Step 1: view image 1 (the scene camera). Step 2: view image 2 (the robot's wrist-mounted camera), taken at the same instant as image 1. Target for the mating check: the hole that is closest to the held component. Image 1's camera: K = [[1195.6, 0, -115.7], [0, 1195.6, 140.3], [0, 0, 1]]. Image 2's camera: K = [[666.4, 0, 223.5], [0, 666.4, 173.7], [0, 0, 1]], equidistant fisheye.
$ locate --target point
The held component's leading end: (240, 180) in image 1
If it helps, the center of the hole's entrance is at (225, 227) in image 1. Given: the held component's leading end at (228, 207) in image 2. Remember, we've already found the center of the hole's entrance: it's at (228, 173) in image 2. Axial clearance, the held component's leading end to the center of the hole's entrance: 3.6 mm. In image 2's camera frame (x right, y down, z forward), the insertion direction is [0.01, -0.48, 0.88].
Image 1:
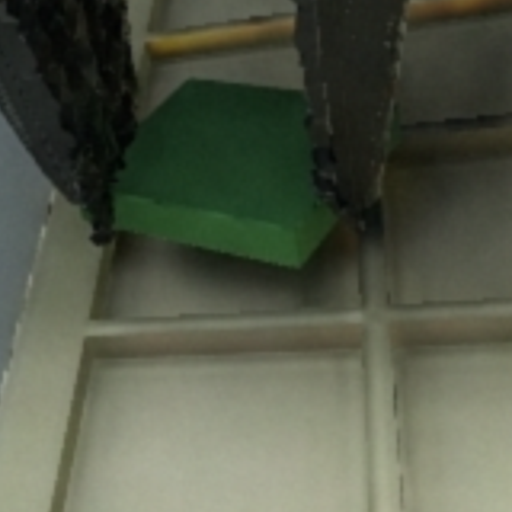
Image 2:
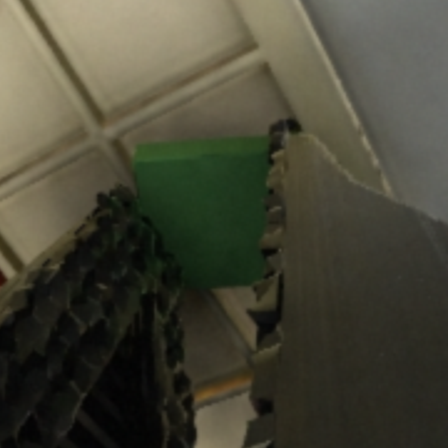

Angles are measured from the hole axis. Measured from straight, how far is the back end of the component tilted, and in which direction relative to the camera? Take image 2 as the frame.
5°, away from the camera

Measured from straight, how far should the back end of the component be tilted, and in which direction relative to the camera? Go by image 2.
5°, toward the camera

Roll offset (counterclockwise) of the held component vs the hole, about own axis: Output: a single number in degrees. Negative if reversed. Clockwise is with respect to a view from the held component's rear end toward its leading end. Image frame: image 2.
-24

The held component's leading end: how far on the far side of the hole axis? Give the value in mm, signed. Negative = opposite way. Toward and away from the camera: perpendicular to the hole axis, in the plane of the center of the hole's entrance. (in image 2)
+4

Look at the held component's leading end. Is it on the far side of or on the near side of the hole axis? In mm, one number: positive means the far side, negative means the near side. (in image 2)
+4

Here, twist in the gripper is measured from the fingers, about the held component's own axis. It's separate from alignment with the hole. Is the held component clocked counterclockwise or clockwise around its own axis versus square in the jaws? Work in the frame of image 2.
clockwise

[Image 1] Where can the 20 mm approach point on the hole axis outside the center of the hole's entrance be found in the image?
(192, 78)

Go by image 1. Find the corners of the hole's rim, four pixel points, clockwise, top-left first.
(118, 165), (354, 141), (363, 307), (87, 320)

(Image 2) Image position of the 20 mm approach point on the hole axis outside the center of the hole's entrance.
(228, 245)

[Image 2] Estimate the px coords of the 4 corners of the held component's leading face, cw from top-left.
(134, 142), (310, 131), (310, 264), (157, 273)

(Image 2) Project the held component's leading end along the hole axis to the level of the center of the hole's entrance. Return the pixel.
(228, 196)

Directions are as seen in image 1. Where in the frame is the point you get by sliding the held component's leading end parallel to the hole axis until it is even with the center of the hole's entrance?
(245, 205)

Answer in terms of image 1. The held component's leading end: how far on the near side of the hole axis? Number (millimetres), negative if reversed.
-3

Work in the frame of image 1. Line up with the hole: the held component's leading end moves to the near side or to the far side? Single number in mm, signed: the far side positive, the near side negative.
-3

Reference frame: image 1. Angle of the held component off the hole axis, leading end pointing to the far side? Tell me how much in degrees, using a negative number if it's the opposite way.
-5

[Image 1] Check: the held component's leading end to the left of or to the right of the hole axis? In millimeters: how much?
3 mm right

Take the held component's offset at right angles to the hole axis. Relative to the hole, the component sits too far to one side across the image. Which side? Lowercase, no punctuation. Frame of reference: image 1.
right
